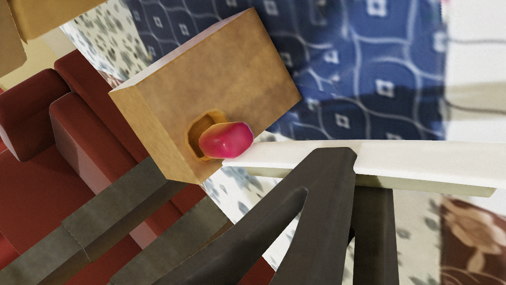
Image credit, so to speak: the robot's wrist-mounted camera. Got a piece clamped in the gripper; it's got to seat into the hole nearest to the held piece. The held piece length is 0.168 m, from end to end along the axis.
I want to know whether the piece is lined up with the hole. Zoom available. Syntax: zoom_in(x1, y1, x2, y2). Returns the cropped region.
zoom_in(150, 60, 290, 200)
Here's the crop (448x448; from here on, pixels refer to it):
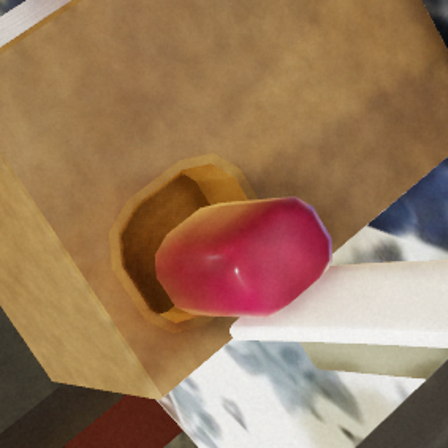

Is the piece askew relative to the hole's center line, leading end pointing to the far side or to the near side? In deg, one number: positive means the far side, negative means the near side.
-1

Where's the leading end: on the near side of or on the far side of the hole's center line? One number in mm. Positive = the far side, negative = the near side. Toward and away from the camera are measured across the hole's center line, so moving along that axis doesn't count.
1
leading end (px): (200, 258)
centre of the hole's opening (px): (193, 242)
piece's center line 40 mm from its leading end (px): (391, 258)
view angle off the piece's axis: 29°
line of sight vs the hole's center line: 28°
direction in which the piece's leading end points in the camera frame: [-0.56, 0.00, 0.83]
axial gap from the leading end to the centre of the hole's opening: 0 mm
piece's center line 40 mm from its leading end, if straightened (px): (388, 258)
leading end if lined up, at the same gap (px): (195, 242)
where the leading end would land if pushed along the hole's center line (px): (199, 258)
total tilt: 1°
